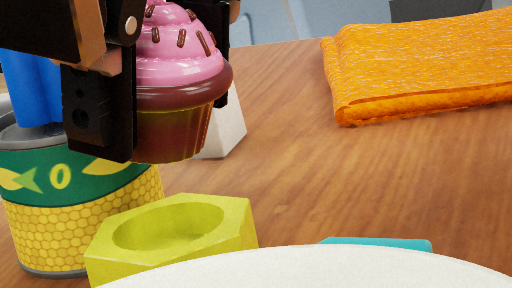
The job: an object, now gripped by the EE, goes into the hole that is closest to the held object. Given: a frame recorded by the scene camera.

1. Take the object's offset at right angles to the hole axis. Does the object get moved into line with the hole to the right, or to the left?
left

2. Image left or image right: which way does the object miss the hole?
Image right

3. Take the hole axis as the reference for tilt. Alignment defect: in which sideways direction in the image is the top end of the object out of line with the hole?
Right

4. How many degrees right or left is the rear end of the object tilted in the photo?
11° right.

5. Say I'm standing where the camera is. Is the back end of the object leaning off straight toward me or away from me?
Toward

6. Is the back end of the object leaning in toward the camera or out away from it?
toward
